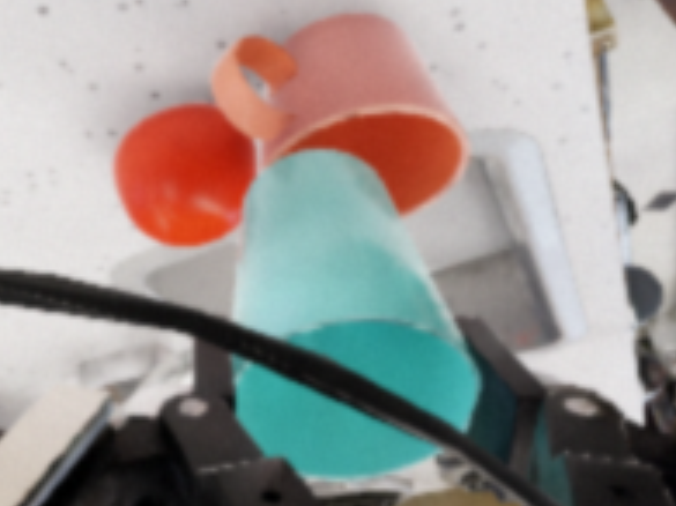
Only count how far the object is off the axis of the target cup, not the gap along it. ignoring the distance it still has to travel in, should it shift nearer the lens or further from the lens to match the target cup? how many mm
further from the lens, 14.5 mm
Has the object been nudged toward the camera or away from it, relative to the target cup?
Toward it
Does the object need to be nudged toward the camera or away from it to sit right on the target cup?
Away from it
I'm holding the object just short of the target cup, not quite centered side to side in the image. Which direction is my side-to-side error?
Leftward.
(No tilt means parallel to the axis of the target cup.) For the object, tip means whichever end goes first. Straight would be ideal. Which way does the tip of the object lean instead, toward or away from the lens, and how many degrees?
Away from the lens, 21°
